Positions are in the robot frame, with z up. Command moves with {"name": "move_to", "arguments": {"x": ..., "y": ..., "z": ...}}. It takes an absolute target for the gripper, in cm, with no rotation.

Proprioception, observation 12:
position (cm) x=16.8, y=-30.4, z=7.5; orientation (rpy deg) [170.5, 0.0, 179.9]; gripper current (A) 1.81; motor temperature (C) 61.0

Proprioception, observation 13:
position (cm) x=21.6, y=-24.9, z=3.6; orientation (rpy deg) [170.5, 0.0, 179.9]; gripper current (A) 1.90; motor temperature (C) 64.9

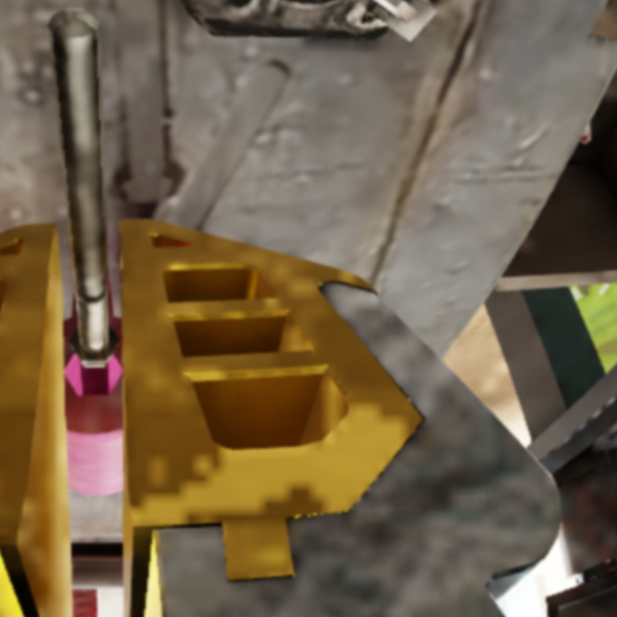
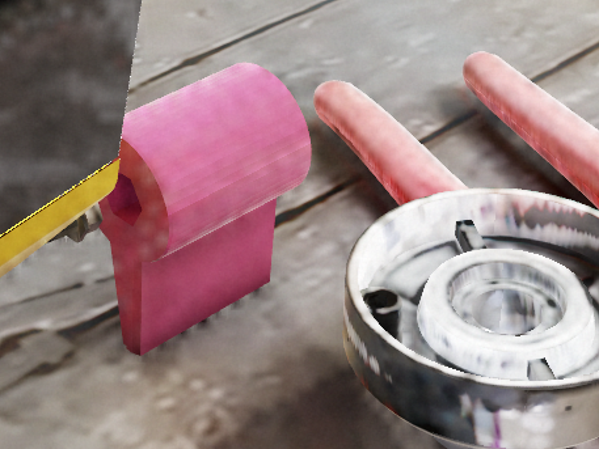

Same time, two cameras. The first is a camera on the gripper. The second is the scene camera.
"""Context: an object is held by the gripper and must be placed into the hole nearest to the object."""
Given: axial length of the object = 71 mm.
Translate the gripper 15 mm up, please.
{"name": "move_to", "arguments": {"x": 21.6, "y": -24.9, "z": 5.1}}
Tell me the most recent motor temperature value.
64.9 C
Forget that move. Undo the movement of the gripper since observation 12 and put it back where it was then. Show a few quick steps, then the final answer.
Now at x=21.6, y=-24.9, z=3.6
Move by x=-4.8, y=-5.5, z=3.9
x: 21.6 - 4.8 = 16.8
y: -24.9 - 5.5 = -30.4
z: 3.6 + 3.9 = 7.5
Answer: {"name": "move_to", "arguments": {"x": 16.8, "y": -30.4, "z": 7.5}}
